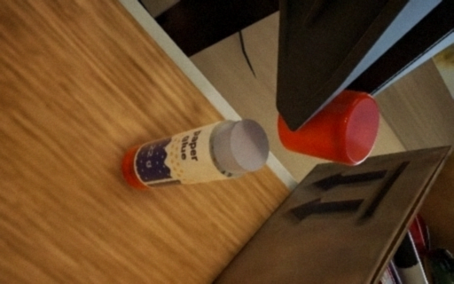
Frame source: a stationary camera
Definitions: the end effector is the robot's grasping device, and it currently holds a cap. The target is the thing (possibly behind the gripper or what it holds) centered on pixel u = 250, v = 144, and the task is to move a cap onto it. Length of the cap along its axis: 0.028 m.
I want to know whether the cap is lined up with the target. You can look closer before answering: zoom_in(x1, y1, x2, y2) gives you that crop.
zoom_in(210, 60, 400, 250)
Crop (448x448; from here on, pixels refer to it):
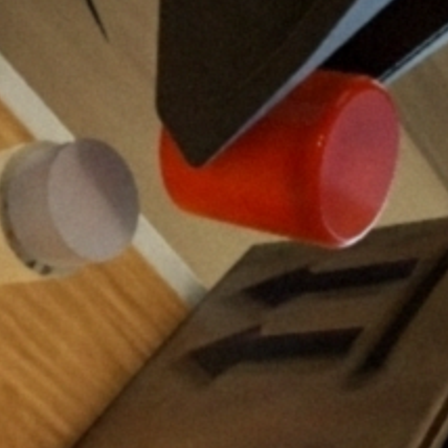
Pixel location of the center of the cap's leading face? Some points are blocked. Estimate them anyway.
[209, 137]
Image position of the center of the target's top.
[95, 199]
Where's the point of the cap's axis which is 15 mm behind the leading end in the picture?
[286, 151]
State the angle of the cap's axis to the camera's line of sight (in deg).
54
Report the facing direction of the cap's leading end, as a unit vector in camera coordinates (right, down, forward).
[-0.69, -0.19, 0.70]
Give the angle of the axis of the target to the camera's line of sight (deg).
44
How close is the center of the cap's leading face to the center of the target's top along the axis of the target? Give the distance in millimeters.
19 mm
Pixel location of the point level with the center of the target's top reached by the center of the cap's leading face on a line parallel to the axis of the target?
[131, 157]
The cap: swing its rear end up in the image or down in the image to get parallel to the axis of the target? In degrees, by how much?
20 degrees up
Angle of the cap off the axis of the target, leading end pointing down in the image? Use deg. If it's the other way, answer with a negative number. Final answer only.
-20
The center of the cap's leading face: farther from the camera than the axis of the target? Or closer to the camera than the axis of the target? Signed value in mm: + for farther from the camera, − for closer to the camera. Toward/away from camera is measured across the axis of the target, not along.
11
